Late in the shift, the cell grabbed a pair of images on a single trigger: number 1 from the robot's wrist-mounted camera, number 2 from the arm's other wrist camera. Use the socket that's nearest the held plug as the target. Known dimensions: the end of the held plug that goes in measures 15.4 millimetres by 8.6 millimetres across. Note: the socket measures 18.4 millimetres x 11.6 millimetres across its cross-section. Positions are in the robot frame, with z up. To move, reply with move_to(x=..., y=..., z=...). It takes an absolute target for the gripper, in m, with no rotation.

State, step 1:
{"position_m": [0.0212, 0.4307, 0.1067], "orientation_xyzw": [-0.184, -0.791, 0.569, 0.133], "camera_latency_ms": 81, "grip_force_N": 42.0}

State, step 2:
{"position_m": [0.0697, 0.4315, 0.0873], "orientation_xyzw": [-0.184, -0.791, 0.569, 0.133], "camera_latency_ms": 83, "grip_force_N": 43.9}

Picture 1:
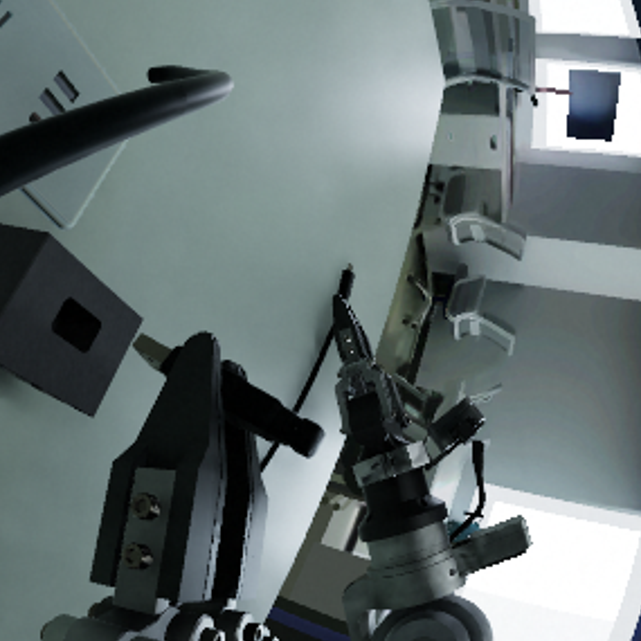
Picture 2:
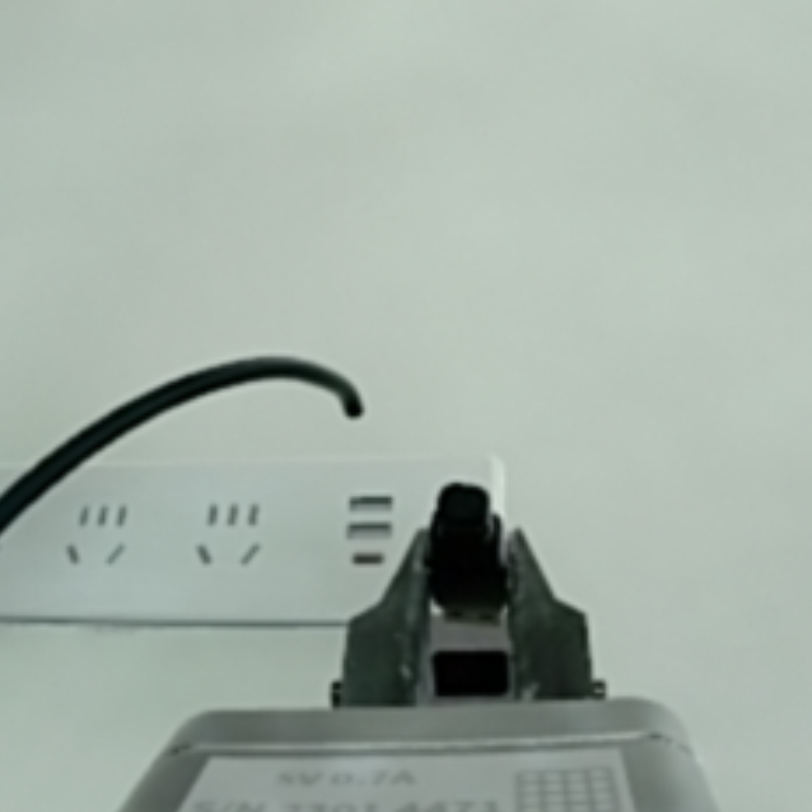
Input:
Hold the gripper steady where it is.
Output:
move_to(x=0.0697, y=0.4315, z=0.0873)

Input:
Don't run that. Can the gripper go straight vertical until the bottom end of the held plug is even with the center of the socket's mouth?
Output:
move_to(x=0.0697, y=0.4315, z=0.0606)
